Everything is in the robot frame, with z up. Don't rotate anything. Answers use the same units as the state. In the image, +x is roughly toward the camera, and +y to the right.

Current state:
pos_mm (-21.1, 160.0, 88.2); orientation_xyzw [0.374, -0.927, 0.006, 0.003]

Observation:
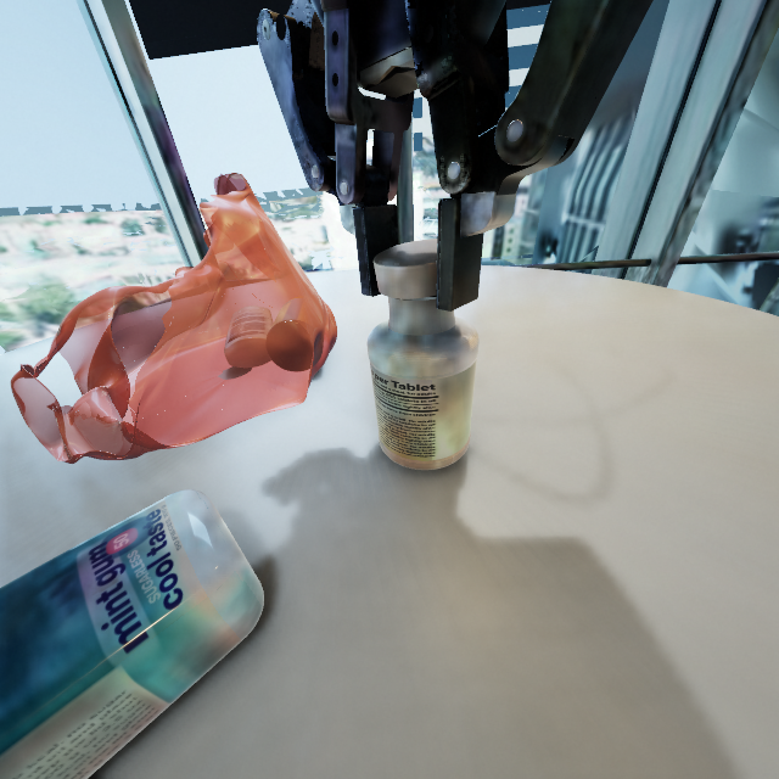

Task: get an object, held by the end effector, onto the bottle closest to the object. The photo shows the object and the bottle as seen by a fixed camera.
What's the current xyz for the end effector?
(-21.1, 160.0, 88.2)
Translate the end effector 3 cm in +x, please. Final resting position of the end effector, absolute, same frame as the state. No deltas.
(8.9, 160.0, 88.2)
